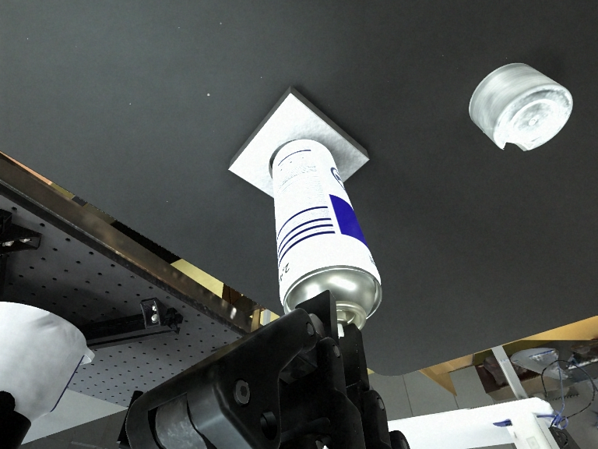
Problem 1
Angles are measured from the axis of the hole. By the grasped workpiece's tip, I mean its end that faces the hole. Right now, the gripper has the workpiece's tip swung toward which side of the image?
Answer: Left
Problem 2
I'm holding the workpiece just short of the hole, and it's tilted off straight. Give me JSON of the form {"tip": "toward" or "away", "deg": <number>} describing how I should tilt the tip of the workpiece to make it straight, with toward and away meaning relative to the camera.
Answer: {"tip": "toward", "deg": 5}
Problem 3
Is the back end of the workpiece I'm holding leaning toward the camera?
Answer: Yes.
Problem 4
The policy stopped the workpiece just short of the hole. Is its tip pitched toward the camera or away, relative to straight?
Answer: Its tip is pitched away from the camera.
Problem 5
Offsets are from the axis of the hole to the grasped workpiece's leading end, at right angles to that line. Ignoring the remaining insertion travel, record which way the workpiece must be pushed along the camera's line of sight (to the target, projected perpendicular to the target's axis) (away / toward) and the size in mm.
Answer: Away, 5 mm
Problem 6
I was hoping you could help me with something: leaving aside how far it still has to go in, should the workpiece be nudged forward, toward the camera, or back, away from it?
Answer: back
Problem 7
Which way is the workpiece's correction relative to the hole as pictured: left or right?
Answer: Left
